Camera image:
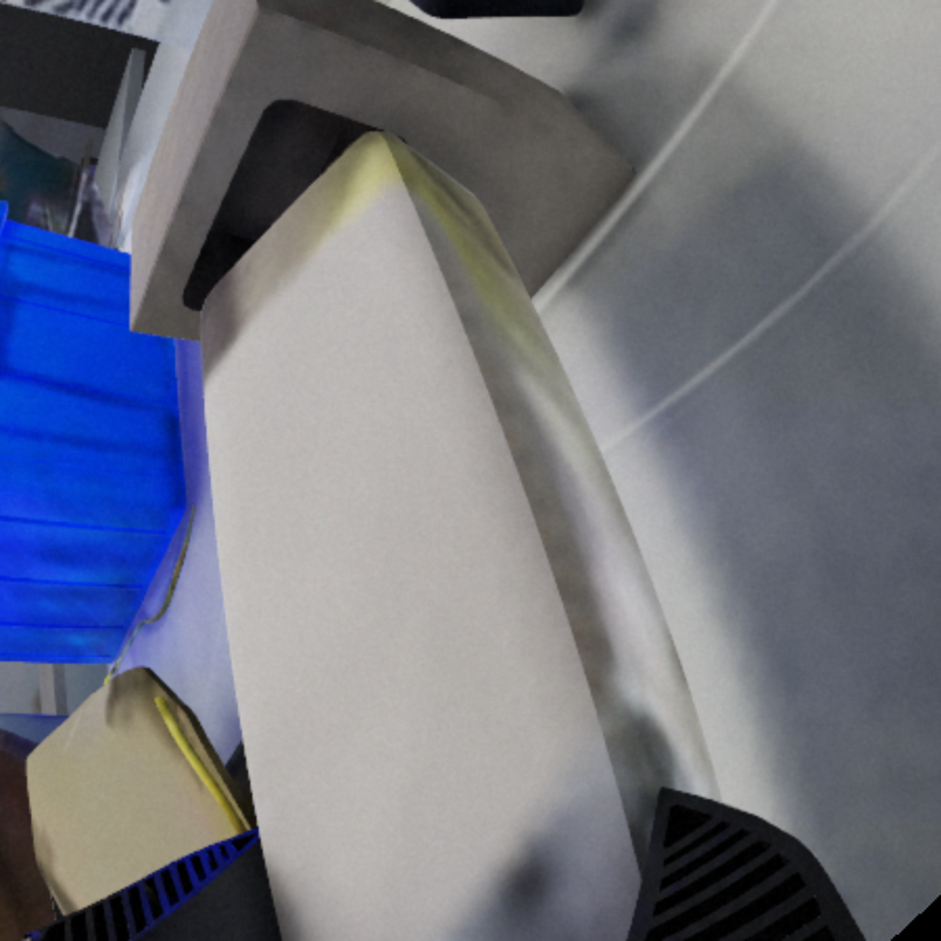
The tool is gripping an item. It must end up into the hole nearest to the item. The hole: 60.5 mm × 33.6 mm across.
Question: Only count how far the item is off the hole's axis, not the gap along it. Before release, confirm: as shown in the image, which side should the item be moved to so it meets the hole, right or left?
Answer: Left

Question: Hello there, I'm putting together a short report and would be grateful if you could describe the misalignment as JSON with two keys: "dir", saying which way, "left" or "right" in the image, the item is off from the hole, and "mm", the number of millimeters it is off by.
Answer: {"dir": "right", "mm": 8}

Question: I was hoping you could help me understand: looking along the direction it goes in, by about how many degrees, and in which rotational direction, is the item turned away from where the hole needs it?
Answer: 15° clockwise

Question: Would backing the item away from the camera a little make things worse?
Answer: No

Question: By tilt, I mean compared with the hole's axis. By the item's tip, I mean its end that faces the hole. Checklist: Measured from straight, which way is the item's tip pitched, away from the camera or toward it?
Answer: The tip is pitched 2° toward the camera.

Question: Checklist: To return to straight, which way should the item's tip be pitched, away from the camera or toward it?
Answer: The tip should be pitched 2° away from the camera.

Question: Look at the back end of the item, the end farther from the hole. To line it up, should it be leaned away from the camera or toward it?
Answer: Toward it

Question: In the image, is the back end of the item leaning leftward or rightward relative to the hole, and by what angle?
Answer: Leftward, 2°

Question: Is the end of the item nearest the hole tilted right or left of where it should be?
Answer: right
